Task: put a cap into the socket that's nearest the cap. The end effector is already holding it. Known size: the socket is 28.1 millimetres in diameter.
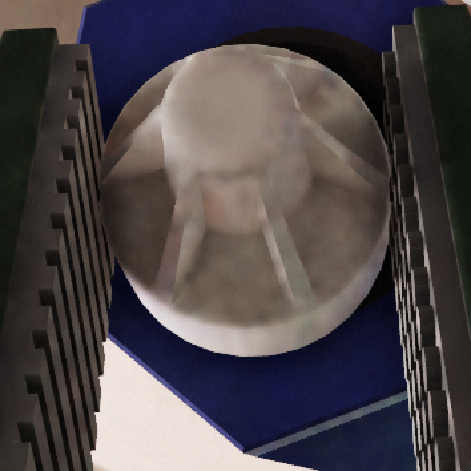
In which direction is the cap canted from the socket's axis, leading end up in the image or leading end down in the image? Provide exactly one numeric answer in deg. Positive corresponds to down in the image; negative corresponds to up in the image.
3
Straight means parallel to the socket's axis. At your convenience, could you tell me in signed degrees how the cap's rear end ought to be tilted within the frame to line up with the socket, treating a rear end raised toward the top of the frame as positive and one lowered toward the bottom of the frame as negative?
-3°
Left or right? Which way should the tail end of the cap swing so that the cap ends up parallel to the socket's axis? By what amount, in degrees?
0 deg
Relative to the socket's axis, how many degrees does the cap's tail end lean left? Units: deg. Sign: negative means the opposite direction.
0
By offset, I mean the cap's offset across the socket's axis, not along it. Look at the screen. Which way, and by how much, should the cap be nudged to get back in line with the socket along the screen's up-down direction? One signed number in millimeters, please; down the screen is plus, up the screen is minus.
-5.9 mm
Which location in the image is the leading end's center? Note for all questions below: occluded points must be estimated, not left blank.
[252, 219]
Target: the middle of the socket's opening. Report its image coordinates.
[290, 172]
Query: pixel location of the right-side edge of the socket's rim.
[427, 172]
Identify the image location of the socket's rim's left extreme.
[155, 173]
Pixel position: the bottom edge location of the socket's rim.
[290, 309]
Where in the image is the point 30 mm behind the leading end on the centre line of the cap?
[234, 139]
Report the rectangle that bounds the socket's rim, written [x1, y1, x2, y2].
[155, 42, 426, 308]
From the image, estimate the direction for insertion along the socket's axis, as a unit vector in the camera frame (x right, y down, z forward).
[0.02, 0.23, 0.97]
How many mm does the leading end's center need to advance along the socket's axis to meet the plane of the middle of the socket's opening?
Unclear from nearly end-on: roughly 2 to 18 mm. A side view would help.
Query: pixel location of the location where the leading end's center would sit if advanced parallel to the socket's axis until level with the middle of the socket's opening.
[255, 229]
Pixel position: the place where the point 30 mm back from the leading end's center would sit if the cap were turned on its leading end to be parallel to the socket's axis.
[237, 157]
